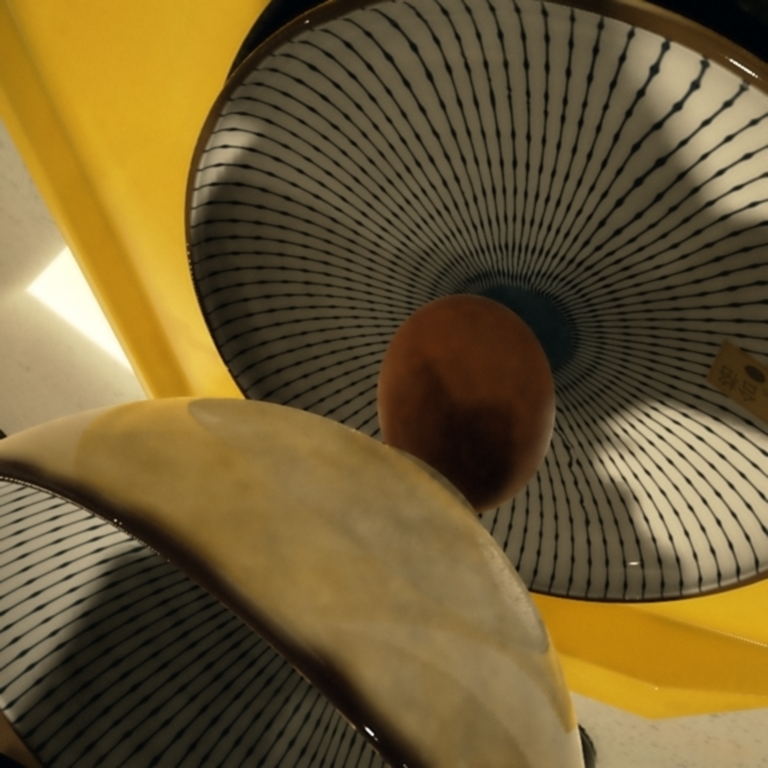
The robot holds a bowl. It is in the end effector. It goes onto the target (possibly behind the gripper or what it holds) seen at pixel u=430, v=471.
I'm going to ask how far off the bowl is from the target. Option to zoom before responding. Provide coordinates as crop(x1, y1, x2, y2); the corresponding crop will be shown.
crop(110, 298, 580, 768)
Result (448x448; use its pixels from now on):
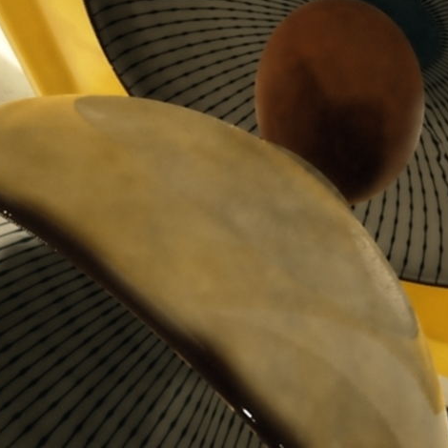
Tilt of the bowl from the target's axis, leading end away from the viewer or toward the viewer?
away
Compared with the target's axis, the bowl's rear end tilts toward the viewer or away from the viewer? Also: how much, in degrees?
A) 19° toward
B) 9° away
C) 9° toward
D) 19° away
C
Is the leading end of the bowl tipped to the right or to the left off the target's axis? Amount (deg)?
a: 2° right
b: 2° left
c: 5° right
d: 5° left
c
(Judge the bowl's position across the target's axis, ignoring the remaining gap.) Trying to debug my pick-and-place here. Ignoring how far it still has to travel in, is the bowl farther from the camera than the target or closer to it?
Farther
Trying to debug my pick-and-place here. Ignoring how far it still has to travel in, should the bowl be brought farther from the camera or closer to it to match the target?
Closer
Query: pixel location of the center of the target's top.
[305, 164]
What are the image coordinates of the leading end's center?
[270, 220]
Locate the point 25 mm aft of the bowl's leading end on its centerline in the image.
[212, 300]
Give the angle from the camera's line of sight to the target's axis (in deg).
55
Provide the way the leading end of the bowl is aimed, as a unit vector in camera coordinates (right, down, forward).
[0.47, -0.49, 0.73]
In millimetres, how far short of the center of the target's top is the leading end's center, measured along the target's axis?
15.7 mm
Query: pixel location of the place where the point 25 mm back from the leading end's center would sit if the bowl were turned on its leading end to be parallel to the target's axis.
[218, 315]
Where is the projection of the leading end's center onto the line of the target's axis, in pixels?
[278, 215]
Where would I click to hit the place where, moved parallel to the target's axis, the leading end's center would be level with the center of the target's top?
[298, 170]
